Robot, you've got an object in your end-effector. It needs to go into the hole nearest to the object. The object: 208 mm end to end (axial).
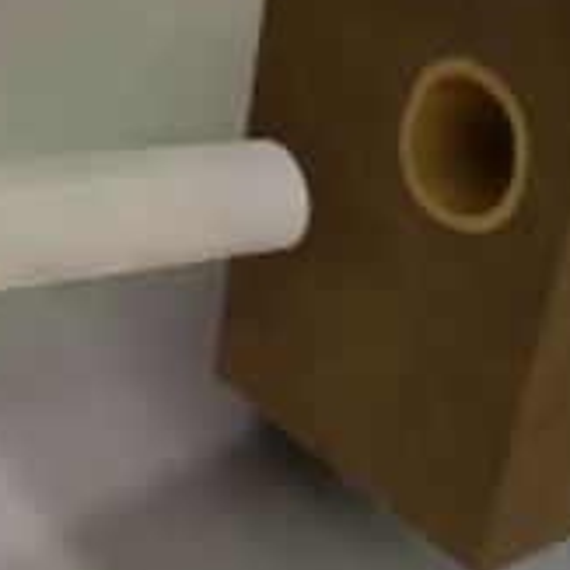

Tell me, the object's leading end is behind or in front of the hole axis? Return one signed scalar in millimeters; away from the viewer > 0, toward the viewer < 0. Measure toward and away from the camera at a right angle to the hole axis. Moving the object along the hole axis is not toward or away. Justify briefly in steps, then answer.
Leading end at (274, 193), hole at (461, 147)
Gap along the axis ≈ 16.7 mm
Pushed straight in, it lands at (439, 175)
Its miss has a component of 25.5 px away from the viewer
Scale that way ≈ 8.75 px/mm
Offset = 25.5 / 8.75 = 2.9 mm
So: 2.9
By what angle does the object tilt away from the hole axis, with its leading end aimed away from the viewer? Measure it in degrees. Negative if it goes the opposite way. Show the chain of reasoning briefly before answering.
Leading end at (274, 193)
10 mm back along its center line: (150, 207)
If it were straight, that would be at (150, 207)
The difference has a component of 0.2 px away from the viewer
At about 8.59 px/mm, that's 0.2 / 8.59 = 0.0 mm
Its back end leans asin(0.0 / 10) = 0° that way
So: 0
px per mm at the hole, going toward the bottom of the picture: 12.7
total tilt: 0 deg
